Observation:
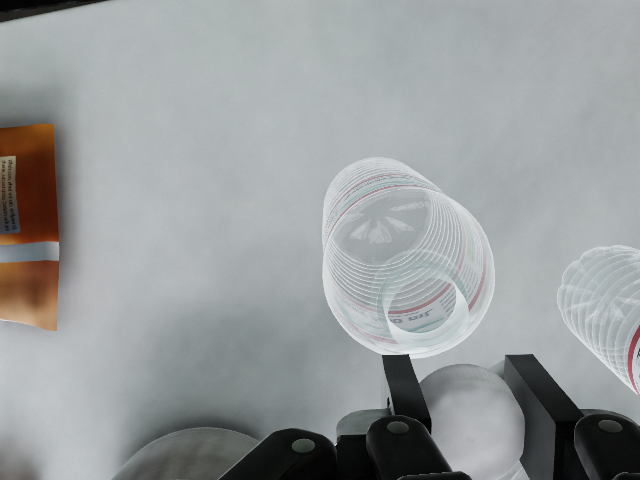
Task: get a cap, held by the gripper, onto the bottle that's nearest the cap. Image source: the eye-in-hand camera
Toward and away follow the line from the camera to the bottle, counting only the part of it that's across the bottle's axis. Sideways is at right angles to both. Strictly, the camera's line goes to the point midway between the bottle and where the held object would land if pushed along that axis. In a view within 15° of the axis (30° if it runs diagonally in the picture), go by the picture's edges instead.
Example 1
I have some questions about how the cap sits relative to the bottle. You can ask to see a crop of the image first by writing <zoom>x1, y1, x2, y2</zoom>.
<zoom>320, 160, 640, 480</zoom>
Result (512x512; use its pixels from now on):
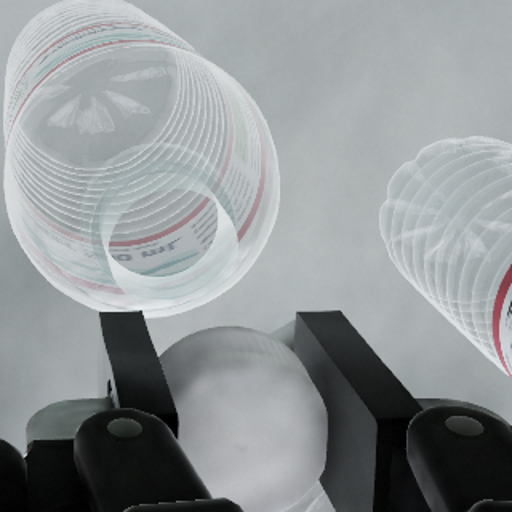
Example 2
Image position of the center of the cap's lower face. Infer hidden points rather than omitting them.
(225, 407)
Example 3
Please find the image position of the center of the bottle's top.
(164, 232)
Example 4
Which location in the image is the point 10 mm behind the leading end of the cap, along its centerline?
(240, 440)
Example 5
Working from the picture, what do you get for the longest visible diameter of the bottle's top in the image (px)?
148 px
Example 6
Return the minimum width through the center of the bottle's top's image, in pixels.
136 px
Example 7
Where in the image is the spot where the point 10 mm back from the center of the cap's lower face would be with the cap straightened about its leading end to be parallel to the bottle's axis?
(240, 441)
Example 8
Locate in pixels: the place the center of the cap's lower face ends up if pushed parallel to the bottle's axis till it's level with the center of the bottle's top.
(180, 305)
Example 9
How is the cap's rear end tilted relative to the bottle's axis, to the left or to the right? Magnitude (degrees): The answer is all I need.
0 degrees
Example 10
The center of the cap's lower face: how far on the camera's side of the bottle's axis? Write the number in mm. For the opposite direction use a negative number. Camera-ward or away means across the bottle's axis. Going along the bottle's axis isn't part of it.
-15.3
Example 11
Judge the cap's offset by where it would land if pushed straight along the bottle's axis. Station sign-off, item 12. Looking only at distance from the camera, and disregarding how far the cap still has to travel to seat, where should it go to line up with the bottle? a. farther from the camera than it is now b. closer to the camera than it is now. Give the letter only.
b
